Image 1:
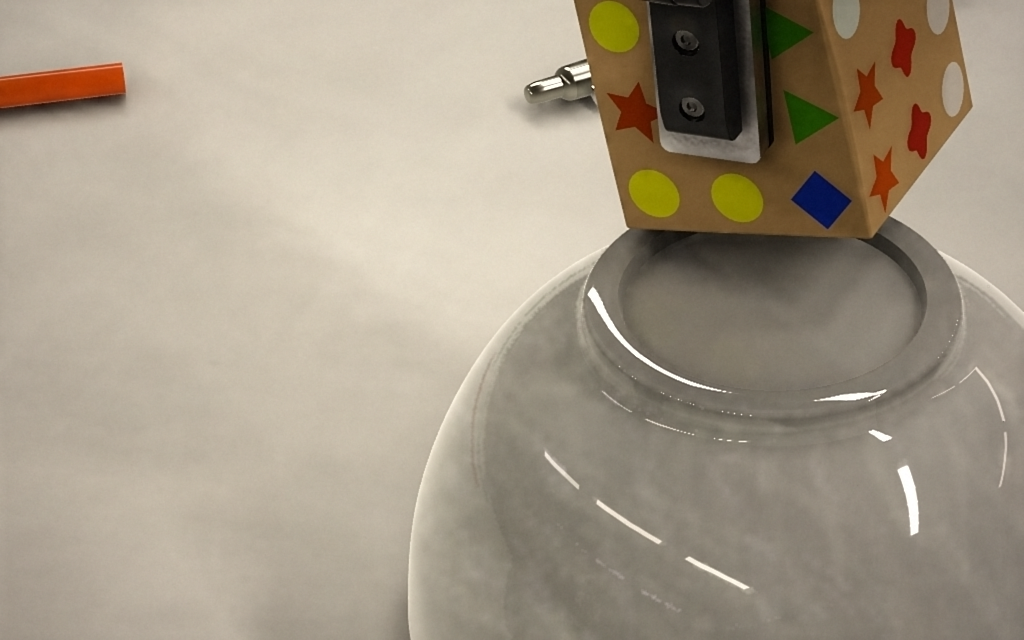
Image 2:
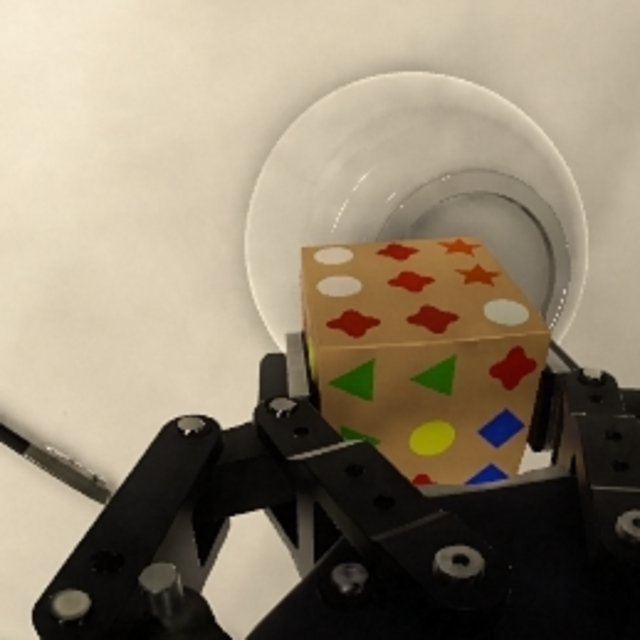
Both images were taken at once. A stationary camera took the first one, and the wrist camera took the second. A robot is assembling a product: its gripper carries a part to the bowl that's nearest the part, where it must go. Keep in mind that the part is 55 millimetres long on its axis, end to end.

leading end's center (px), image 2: (388, 319)
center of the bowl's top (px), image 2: (473, 280)
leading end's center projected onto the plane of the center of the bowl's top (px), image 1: (802, 213)
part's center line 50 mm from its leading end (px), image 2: (425, 425)
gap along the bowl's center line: 1.0 cm
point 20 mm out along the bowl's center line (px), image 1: (773, 224)
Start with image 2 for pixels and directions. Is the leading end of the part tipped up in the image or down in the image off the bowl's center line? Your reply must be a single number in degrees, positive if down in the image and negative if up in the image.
-15
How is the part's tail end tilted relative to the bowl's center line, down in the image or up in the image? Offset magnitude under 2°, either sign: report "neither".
down
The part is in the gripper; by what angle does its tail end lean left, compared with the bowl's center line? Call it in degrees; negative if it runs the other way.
1
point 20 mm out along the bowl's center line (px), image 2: (496, 295)
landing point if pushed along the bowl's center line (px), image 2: (381, 310)
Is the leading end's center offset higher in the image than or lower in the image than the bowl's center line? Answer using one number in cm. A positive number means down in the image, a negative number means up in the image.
0.9
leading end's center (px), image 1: (803, 170)
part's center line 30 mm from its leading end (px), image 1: (772, 37)
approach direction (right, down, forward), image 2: [-0.01, -0.13, 0.99]
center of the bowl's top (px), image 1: (771, 308)
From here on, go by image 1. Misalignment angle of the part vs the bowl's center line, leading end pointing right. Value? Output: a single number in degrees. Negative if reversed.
13
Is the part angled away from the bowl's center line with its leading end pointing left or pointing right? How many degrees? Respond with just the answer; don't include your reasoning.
right, 13°
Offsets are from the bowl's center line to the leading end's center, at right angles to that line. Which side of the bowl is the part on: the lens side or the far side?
the far side
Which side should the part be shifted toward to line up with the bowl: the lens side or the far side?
the lens side
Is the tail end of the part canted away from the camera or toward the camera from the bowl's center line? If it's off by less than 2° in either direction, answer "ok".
away
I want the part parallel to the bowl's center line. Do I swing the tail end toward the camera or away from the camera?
toward
